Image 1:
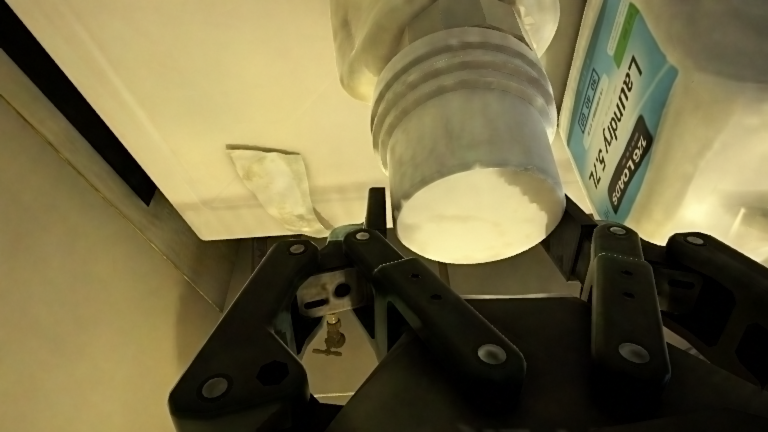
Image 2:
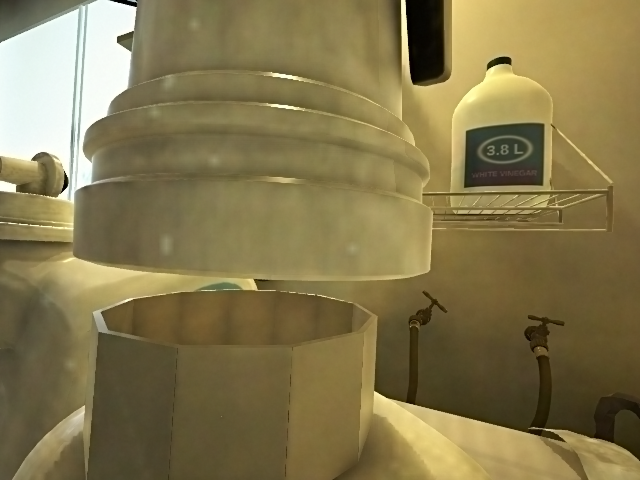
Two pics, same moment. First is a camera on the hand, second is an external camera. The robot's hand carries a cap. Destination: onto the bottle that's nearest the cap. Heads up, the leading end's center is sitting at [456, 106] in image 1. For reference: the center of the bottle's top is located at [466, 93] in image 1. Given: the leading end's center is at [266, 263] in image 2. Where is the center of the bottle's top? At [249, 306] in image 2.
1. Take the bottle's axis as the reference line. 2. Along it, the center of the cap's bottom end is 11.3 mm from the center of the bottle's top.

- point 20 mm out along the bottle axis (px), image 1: [473, 122]
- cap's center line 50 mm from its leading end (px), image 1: [472, 194]
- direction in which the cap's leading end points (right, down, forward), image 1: [-0.01, -0.80, 0.60]
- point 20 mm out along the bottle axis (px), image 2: [253, 228]
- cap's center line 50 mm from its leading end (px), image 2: [277, 62]
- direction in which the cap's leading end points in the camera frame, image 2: [-0.05, 1.00, -0.03]
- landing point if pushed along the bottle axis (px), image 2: [263, 310]
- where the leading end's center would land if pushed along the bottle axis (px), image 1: [453, 90]
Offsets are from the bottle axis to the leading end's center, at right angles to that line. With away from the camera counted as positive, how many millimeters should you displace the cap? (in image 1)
3.5 mm
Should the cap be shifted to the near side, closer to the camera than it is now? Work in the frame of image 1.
No
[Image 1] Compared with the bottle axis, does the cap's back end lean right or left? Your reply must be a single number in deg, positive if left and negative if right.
0.6
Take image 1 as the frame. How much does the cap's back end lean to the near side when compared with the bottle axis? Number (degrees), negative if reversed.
0.5
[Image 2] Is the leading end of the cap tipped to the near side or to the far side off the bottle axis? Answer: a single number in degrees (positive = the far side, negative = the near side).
0.7
